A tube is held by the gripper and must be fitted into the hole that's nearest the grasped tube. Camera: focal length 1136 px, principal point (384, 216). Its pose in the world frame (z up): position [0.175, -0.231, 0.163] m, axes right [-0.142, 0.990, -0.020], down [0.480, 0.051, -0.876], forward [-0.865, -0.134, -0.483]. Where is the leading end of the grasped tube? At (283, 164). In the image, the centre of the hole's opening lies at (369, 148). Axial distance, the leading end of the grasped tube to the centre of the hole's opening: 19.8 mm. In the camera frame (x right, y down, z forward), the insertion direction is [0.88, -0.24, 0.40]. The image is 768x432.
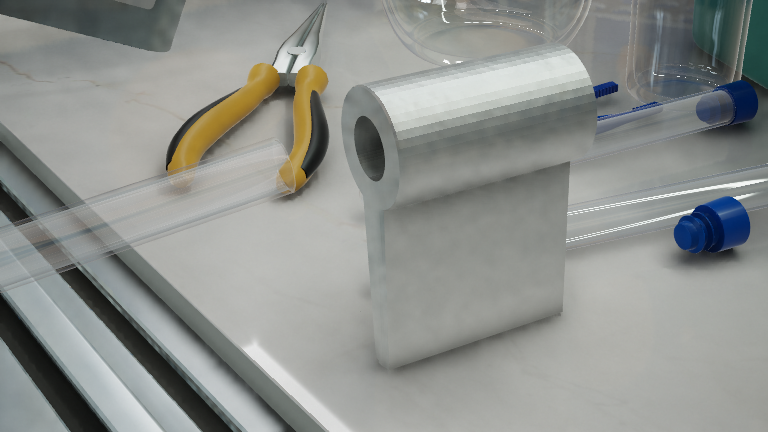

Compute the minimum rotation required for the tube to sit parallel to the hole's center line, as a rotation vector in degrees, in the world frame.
[-5, -4, 1]

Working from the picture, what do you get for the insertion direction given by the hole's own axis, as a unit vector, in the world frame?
[-0.59, 0.81, 0.00]

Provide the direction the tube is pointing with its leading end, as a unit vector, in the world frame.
[-0.57, 0.82, 0.11]

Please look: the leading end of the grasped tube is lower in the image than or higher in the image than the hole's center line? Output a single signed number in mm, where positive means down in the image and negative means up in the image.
-1.1

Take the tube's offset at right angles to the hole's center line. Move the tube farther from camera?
No

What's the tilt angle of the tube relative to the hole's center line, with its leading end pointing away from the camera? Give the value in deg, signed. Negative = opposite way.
-4

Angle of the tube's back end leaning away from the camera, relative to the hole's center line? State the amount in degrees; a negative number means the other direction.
4

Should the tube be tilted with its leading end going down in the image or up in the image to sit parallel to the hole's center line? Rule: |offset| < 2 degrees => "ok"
down

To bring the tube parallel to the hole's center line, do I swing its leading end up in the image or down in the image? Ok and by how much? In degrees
5 degrees down
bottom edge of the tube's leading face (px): (293, 192)
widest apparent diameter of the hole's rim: 67 px
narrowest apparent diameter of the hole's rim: 27 px
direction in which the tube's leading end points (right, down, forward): [0.89, -0.32, 0.33]
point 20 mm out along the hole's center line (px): (291, 167)
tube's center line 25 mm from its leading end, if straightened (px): (181, 189)
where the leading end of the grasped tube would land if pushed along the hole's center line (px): (359, 146)
